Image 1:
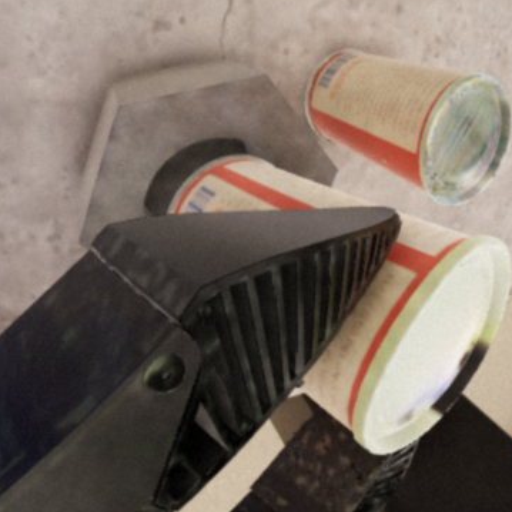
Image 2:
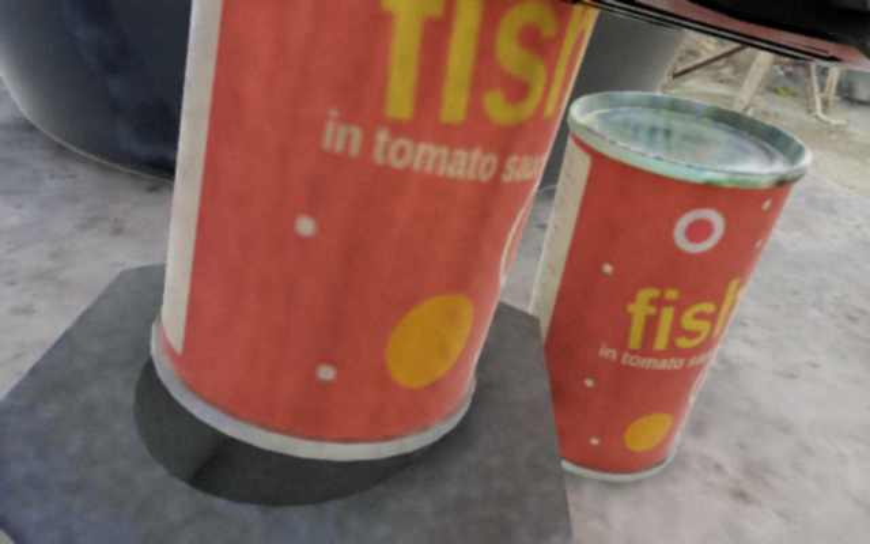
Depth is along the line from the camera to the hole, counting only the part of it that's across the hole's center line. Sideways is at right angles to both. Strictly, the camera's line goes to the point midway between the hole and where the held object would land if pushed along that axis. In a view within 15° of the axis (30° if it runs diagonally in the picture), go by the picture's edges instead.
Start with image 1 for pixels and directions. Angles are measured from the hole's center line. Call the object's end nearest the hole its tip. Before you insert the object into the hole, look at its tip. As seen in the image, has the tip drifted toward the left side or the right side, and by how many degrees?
The left side, 13 degrees
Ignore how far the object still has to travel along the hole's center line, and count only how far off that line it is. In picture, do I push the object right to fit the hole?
No
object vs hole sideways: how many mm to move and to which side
1 mm, left
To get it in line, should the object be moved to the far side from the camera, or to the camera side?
To the camera side, 4 mm.
